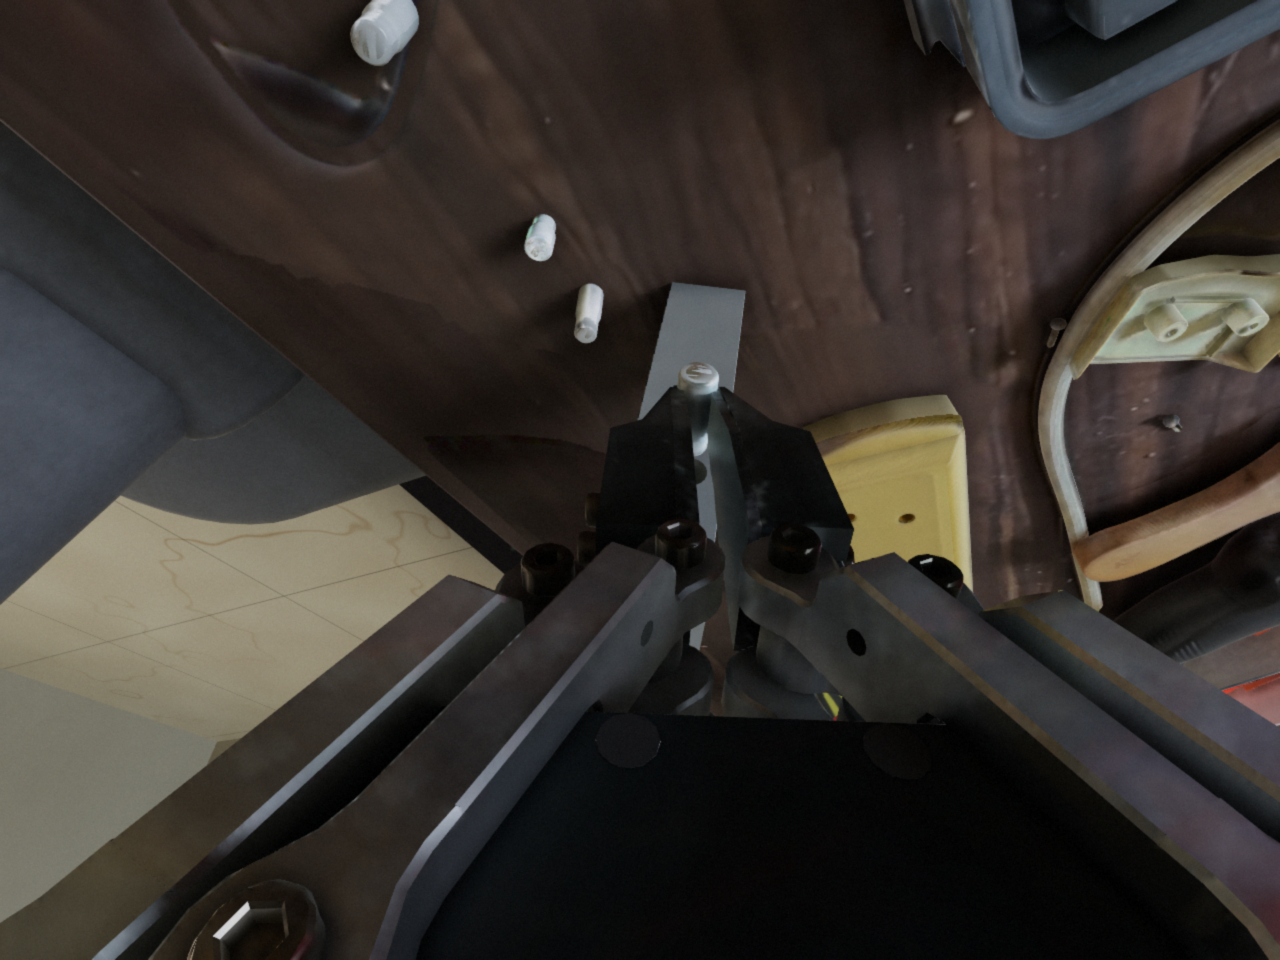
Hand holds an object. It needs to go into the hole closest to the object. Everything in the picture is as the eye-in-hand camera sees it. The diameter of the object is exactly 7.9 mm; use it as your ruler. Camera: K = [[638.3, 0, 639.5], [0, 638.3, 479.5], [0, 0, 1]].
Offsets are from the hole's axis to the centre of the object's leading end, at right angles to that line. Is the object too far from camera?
No
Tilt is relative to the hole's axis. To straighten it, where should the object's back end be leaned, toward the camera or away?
It should be leaned toward the camera.
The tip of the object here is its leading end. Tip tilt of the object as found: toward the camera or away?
As found, the tip is tilted 5° toward the camera.
